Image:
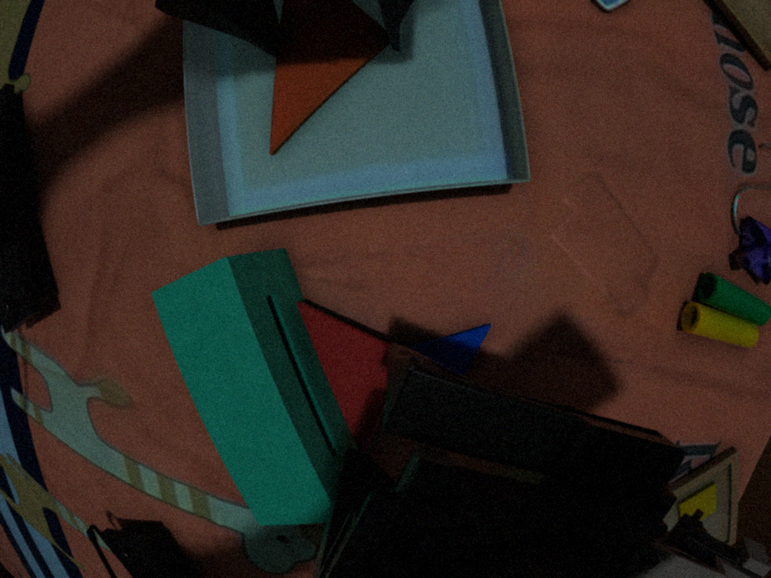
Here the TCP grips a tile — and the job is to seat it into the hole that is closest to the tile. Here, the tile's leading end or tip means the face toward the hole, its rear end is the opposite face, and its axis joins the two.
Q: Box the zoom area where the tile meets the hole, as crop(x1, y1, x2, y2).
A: crop(190, 240, 460, 510)
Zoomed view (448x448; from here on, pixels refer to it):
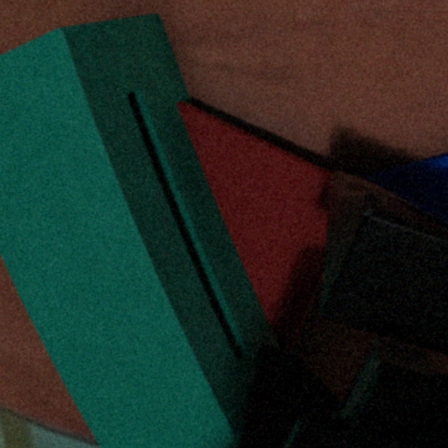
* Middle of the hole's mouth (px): (189, 235)
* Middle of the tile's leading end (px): (231, 232)
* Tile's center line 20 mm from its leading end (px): (287, 213)
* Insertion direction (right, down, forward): [-0.92, 0.31, 0.23]
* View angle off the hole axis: 61.3 degrees
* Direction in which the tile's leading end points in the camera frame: [-0.87, 0.38, 0.32]
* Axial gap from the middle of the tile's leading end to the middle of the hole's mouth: 8.0 mm
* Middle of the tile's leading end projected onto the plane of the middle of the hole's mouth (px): (208, 238)
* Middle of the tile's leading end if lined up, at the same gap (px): (213, 229)
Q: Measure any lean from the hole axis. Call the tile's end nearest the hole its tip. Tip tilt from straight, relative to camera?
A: 6.7° away from the camera.
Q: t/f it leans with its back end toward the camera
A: true
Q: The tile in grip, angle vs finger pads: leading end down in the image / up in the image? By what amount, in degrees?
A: 45.3 degrees down
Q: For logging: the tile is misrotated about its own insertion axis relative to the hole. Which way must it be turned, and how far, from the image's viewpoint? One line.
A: counterclockwise 7.3 degrees
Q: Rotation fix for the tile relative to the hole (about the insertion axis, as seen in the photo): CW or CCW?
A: CCW
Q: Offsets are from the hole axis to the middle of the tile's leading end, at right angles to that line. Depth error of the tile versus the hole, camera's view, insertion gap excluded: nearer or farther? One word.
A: farther
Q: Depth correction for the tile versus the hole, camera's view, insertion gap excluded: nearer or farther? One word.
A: nearer
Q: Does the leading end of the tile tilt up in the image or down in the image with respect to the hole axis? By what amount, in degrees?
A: 3.8 degrees down
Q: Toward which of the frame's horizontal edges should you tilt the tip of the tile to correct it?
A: Toward the top edge
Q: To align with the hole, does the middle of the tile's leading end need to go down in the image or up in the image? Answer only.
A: Up
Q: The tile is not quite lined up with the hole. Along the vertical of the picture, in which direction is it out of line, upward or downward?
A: Downward
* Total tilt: 7.7 degrees
